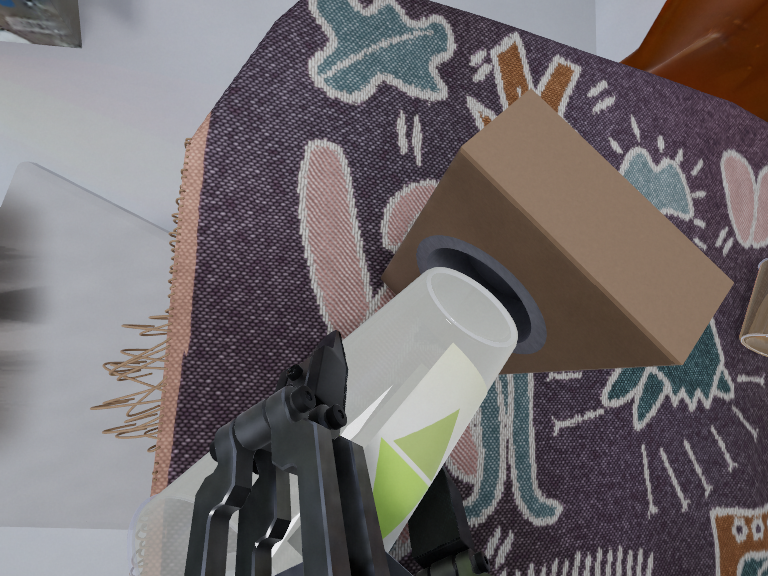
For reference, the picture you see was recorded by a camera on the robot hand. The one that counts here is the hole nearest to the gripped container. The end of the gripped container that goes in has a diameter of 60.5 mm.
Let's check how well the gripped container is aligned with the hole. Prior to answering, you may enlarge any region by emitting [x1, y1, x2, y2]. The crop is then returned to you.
[380, 200, 660, 480]
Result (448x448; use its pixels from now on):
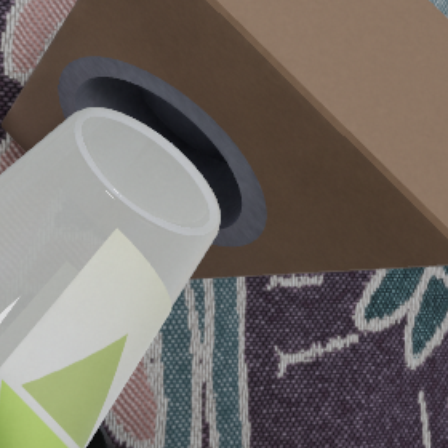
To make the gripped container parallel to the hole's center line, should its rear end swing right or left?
left
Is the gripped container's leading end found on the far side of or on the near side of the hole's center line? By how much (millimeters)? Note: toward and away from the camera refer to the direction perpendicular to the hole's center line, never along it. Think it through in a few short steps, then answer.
Leading end at (141, 167), hole at (150, 156)
Gap along the axis ≈ 3.3 mm
Pushed straight in, it lands at (148, 160)
Its miss has a component of 4.3 px to the far side
Scale that way ≈ 1.45 px/mm
Offset = 4.3 / 1.45 = 3.0 mm
Answer: 3.0 mm to the far side
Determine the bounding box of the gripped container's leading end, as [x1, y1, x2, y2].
[74, 104, 221, 228]
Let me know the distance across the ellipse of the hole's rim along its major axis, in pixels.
207
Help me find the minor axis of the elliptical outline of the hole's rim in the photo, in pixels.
92
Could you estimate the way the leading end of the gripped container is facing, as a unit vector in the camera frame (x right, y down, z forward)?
[0.66, -0.69, 0.31]
